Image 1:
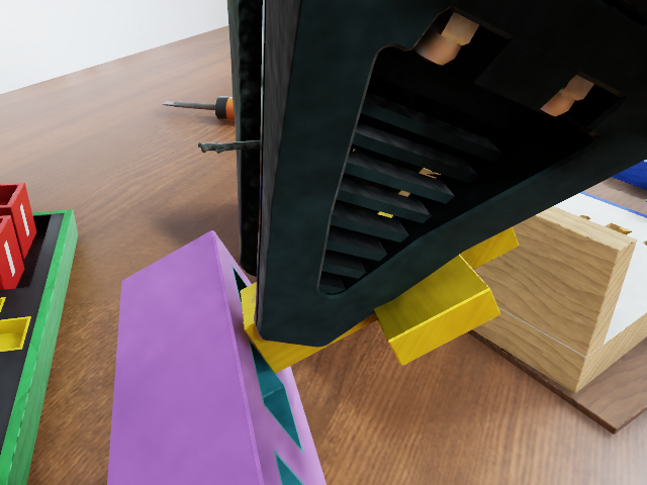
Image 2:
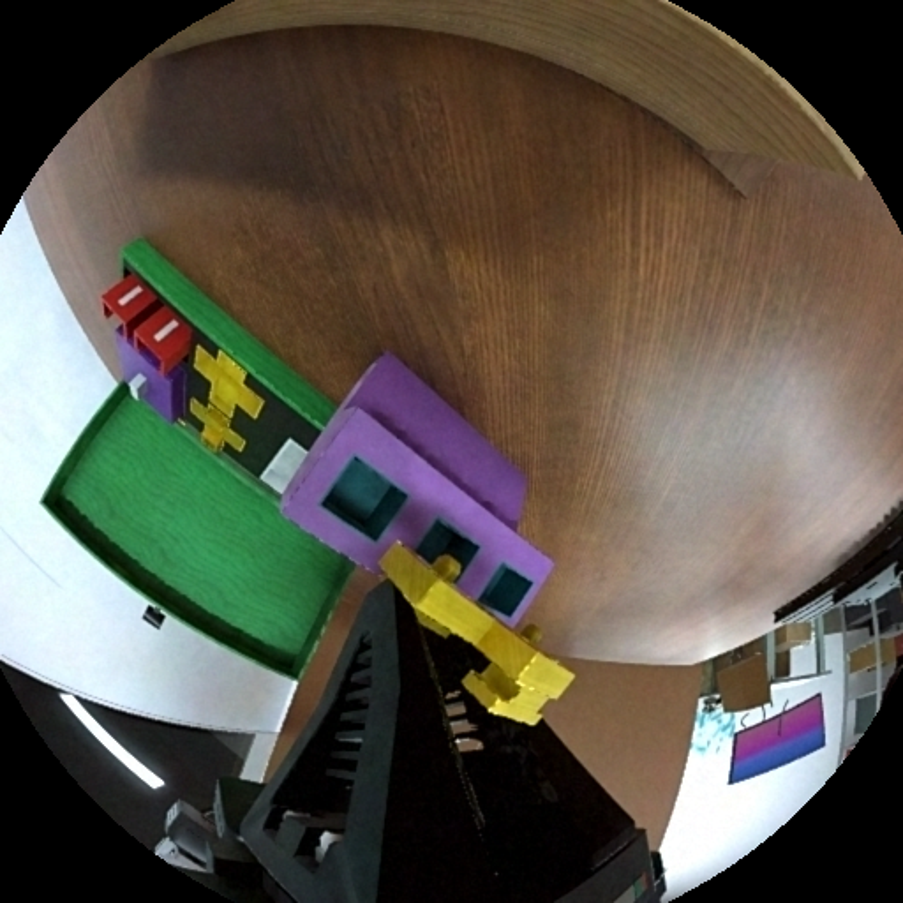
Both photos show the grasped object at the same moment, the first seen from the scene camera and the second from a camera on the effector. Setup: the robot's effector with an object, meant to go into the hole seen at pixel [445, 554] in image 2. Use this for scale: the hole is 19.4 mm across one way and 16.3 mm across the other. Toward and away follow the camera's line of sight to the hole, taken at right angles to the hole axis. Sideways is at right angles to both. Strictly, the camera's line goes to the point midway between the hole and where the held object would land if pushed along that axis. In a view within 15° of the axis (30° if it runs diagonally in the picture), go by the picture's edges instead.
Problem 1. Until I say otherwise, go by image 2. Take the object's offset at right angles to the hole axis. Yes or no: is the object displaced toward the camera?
Yes
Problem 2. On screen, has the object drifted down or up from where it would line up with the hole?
Down
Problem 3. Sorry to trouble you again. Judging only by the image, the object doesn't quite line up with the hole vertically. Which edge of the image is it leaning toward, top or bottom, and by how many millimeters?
Bottom, 12.4 mm
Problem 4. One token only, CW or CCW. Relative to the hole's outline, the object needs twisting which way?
CCW
